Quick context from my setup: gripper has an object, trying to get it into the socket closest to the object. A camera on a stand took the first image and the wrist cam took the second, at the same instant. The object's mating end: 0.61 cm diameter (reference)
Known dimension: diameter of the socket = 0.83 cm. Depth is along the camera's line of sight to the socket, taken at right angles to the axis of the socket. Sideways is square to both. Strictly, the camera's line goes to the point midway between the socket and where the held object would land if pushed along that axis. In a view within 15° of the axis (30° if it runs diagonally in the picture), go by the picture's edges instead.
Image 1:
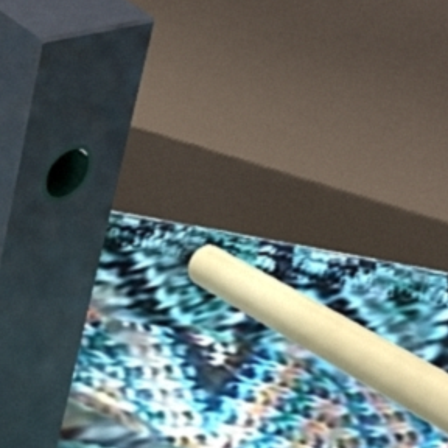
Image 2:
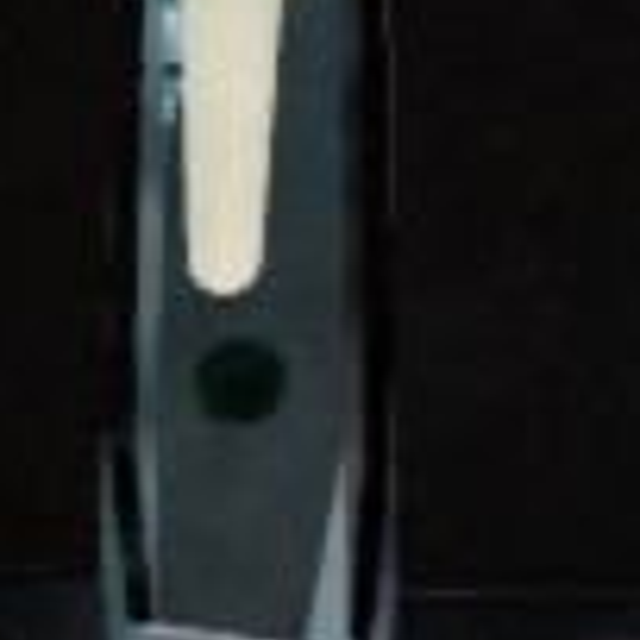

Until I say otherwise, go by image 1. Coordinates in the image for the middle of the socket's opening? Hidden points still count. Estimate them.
[67, 173]
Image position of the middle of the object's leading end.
[200, 261]
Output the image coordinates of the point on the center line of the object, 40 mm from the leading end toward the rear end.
[402, 377]
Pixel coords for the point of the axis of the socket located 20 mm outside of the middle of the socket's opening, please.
[153, 239]
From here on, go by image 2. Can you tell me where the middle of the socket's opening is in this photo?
[240, 380]
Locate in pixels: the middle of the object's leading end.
[224, 261]
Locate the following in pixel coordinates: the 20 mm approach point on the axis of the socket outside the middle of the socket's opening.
[230, 287]
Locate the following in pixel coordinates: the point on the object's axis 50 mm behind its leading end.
[228, 89]
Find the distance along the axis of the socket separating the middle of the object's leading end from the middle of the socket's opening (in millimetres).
29.7 mm
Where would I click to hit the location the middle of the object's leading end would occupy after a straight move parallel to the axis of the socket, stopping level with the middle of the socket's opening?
[239, 402]
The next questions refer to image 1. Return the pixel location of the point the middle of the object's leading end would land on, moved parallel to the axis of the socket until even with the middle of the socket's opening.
[68, 162]
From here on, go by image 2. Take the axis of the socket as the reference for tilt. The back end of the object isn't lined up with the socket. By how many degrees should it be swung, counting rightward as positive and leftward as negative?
-1.8°
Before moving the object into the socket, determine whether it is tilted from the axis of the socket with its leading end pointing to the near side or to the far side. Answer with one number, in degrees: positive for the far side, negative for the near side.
11.6
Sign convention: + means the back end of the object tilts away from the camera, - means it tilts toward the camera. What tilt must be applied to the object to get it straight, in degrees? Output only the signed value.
+11.6
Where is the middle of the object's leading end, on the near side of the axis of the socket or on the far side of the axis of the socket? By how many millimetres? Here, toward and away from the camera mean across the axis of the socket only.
Near side, 2.1 mm
